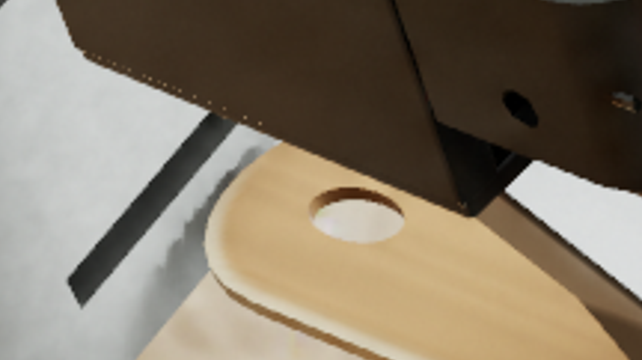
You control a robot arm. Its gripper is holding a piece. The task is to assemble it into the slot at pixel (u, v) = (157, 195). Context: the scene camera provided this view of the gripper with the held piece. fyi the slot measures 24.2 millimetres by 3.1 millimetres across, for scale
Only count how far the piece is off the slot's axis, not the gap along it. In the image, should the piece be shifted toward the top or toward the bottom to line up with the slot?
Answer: Toward the bottom
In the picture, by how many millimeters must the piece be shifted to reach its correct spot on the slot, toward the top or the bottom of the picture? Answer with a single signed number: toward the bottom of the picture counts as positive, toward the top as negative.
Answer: +2.1 mm
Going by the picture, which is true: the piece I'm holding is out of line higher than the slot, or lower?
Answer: higher
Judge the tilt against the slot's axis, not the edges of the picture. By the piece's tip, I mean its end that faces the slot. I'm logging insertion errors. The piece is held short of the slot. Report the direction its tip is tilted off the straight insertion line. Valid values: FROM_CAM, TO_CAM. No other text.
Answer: FROM_CAM
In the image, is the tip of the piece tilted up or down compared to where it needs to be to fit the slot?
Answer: up
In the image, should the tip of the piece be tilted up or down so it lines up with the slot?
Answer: down
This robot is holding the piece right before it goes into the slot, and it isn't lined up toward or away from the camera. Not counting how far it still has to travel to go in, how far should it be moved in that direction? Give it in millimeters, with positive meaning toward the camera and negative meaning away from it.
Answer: +8.6 mm
